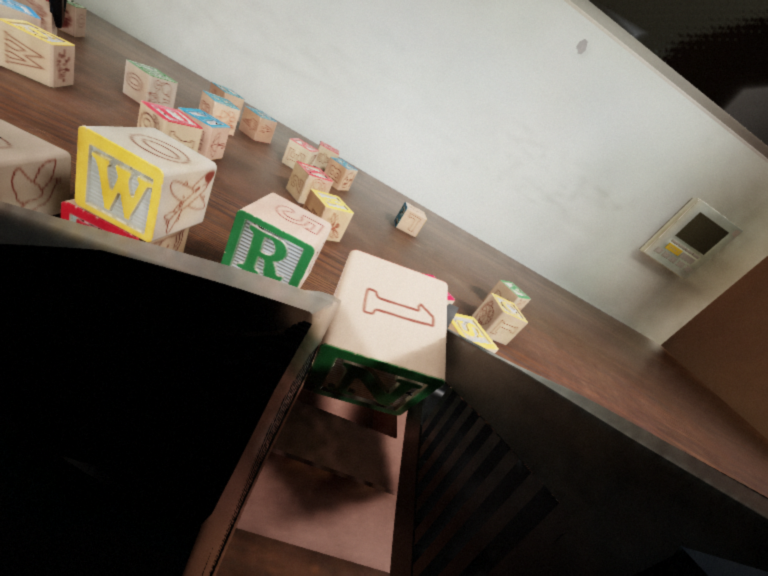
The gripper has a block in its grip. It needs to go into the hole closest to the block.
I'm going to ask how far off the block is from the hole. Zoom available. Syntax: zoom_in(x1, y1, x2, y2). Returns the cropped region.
zoom_in(190, 210, 460, 480)
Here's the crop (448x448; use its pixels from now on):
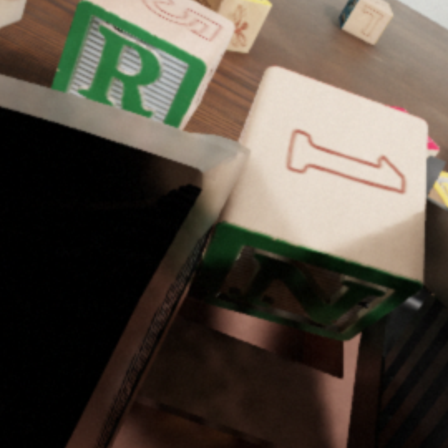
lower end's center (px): (285, 244)
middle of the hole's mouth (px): (267, 268)
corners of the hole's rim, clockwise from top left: (207, 180), (344, 243), (343, 380), (155, 305)
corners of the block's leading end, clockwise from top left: (232, 158), (363, 201), (347, 343), (185, 298)
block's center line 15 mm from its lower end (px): (310, 208)
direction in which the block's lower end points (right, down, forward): [-0.33, 0.57, 0.75]
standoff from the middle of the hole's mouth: 8 mm
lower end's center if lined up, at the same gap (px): (285, 241)
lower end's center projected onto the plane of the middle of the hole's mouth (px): (267, 270)
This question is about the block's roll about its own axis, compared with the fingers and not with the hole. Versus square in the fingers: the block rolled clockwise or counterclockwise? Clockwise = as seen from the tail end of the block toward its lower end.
counterclockwise
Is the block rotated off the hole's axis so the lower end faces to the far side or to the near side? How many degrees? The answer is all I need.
23° to the far side
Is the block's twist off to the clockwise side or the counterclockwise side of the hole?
counterclockwise
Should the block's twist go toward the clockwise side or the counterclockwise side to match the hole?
clockwise
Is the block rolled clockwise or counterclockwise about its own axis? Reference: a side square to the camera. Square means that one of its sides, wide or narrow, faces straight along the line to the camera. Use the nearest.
counterclockwise
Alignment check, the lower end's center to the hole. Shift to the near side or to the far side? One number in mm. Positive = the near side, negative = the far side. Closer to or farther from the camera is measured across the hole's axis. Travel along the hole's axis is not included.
-1
